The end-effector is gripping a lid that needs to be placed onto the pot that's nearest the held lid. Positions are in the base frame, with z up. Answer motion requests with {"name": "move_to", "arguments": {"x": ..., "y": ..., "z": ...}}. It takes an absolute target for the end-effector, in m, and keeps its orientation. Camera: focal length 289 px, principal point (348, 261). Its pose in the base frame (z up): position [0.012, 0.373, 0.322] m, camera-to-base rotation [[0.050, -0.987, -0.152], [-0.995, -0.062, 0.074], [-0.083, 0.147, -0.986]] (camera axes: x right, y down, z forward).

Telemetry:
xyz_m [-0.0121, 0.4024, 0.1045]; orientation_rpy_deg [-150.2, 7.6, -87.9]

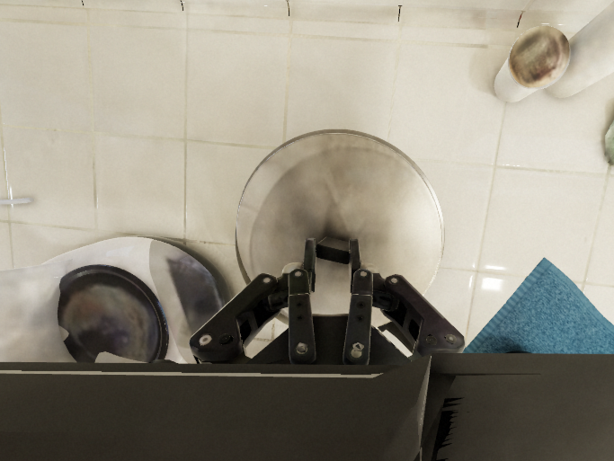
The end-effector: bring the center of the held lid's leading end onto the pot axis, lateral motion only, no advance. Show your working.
Now at [-0.0121, 0.4024, 0.1045]
Move by [-0.0059, 0.0138, 0.0000]
x: -0.0121 - 0.0059 = -0.0180
y: 0.4024 + 0.0138 = 0.4162
z: 0.1045 + 0.0000 = 0.1045
=> {"name": "move_to", "arguments": {"x": -0.0180, "y": 0.4162, "z": 0.1045}}
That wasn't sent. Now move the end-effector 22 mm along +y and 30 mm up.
{"name": "move_to", "arguments": {"x": -0.0121, "y": 0.4244, "z": 0.1345}}
